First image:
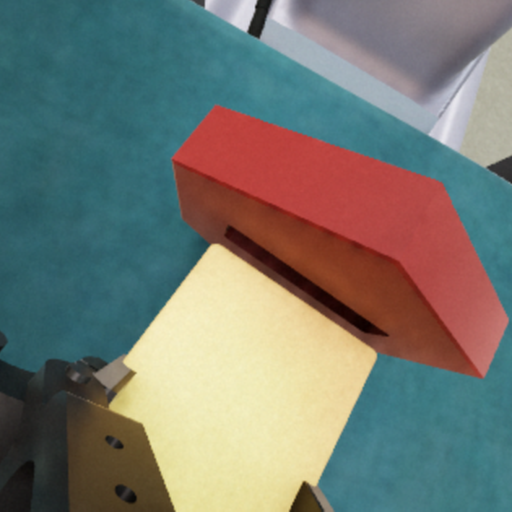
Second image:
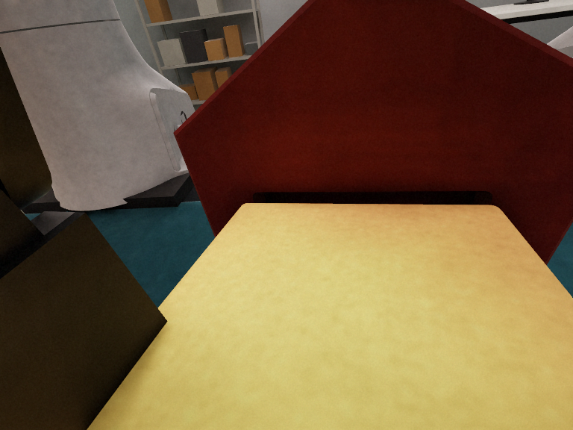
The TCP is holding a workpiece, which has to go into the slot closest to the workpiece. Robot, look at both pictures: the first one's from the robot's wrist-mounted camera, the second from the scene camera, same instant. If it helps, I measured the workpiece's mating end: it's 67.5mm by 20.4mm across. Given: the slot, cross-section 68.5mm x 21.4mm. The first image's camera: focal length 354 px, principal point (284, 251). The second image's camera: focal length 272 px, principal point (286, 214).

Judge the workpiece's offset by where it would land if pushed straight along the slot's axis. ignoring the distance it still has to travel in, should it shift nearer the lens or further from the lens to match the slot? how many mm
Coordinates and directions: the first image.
further from the lens, 2.1 mm

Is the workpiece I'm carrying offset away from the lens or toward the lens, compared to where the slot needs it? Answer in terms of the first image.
It's offset toward the lens.

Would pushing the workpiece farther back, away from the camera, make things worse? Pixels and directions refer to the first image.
No

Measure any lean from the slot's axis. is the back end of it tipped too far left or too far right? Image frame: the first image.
right

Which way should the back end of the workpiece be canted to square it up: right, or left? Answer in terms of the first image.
It should be canted left.

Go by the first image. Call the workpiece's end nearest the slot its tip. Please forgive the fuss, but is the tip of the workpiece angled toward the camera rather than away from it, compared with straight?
No

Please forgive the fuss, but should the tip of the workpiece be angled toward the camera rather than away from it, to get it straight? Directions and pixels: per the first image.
Yes

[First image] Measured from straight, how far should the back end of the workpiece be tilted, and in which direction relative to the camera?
7°, away from the camera
